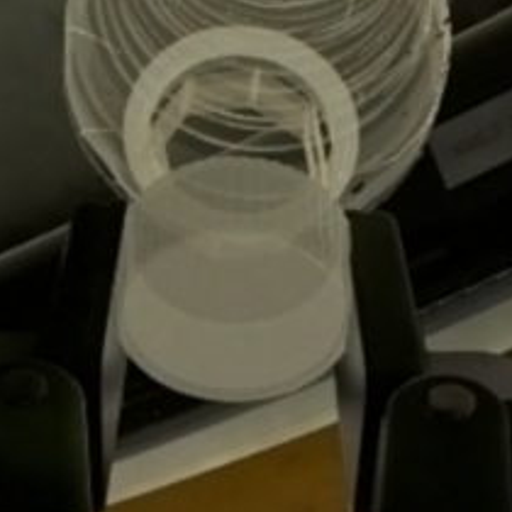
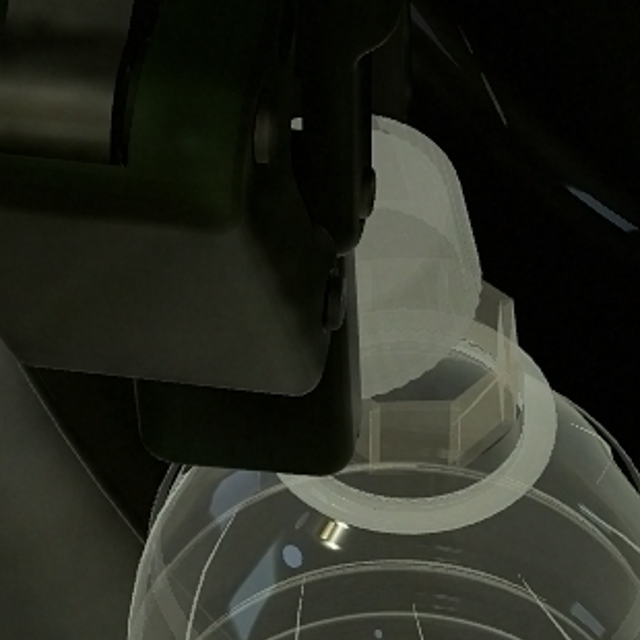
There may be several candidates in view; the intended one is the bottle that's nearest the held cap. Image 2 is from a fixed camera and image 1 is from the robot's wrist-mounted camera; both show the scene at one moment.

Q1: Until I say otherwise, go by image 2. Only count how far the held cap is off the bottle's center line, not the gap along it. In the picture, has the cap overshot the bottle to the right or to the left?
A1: It has overshot to the left.

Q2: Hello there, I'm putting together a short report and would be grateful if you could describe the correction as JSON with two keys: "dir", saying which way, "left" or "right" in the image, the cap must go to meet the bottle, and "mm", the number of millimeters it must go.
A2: {"dir": "right", "mm": 7.1}

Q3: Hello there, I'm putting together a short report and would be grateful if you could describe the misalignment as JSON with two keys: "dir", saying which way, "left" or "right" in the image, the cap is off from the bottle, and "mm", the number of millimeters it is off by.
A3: {"dir": "left", "mm": 7.1}

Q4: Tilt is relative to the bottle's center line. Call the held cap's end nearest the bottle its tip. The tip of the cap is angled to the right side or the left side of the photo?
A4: It is angled to the right side.

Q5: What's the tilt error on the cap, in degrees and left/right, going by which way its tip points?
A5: 10.2° right

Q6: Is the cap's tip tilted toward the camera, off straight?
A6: No.

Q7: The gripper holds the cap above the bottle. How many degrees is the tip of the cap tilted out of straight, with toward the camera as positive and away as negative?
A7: -2.8°

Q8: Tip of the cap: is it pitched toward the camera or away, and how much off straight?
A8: Away, 2.8°
